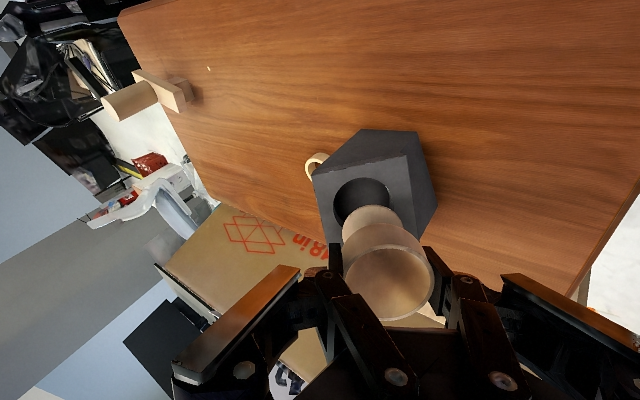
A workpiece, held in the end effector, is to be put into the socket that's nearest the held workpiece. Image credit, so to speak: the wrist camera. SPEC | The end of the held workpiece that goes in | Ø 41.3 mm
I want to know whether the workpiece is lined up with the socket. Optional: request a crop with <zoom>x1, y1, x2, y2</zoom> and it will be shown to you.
<zoom>270, 130, 470, 330</zoom>
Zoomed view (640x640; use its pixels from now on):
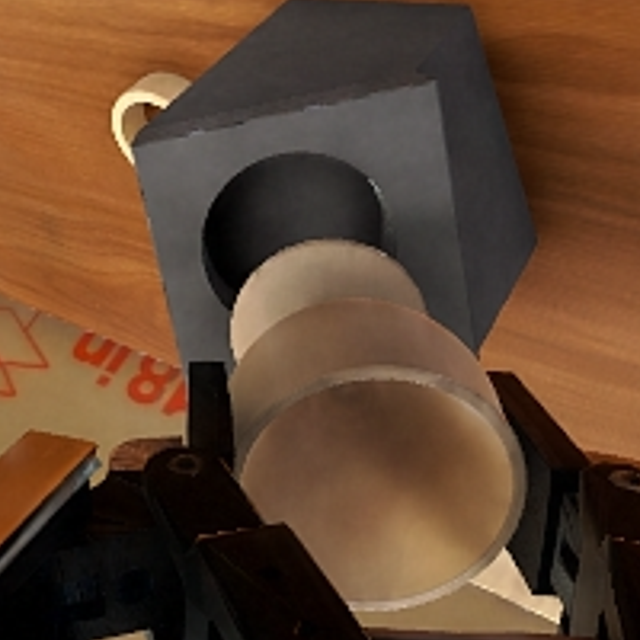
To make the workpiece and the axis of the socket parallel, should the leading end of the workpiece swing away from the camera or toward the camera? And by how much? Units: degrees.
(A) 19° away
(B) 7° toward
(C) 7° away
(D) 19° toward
C
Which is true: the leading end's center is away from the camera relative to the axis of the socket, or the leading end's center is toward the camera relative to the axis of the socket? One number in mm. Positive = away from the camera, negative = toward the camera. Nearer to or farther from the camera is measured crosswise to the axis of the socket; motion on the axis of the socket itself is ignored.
13.9
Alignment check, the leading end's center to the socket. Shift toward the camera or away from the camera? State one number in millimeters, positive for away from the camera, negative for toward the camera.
-13.9
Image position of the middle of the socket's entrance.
(298, 247)
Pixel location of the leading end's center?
(326, 325)
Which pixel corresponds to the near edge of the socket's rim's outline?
(268, 156)
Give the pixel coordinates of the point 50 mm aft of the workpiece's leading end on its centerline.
(366, 467)
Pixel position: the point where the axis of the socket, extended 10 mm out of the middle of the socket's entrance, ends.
(302, 259)
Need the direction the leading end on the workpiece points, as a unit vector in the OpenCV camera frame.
[0.05, -0.36, 0.93]
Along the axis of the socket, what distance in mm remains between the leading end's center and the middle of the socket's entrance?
Hard to tell at this size: about 3 to 25 mm. A closer look would settle it.
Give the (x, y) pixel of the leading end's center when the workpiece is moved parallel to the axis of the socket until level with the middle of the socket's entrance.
(318, 301)
